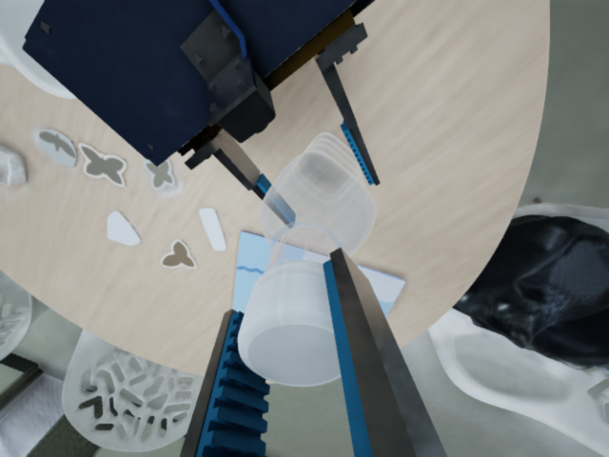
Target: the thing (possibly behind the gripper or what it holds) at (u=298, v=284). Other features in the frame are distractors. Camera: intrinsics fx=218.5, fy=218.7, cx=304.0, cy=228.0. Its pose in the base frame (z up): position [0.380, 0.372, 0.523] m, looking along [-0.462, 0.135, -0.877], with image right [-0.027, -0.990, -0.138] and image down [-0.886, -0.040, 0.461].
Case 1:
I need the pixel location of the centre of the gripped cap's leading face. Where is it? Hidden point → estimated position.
(301, 294)

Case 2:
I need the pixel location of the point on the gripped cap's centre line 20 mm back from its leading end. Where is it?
(298, 351)

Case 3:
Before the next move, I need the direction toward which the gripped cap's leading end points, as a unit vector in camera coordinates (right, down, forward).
[0.03, -0.48, 0.88]

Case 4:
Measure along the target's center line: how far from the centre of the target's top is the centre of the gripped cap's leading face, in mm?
5.0 mm

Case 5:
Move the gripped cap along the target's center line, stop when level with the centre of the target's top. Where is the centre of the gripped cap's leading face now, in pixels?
(303, 284)

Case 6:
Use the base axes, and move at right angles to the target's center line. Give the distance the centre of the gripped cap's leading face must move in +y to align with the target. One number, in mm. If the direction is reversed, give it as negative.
1.8

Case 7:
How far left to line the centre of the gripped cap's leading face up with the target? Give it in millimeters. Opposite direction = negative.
1.7

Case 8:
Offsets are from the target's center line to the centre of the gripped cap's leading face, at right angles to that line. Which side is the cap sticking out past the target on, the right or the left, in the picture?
right

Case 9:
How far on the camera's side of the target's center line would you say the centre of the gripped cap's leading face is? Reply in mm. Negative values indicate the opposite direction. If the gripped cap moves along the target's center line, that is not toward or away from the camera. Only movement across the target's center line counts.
0.4

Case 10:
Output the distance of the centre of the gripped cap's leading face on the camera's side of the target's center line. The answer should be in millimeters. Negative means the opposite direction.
0.4

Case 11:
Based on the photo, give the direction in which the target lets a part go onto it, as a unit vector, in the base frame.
[0.00, 0.00, -1.00]

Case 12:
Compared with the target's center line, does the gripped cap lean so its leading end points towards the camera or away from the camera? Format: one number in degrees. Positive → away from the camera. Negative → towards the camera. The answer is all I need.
0.0

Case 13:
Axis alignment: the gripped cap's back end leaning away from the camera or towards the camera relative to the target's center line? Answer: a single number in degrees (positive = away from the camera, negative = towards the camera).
0.0

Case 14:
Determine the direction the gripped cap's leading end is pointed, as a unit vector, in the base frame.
[0.02, 0.11, -0.99]

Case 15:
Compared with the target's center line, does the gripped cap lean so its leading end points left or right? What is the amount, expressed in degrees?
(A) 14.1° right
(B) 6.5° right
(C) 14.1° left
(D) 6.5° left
D

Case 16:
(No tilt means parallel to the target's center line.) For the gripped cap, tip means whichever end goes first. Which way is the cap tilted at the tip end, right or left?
Left
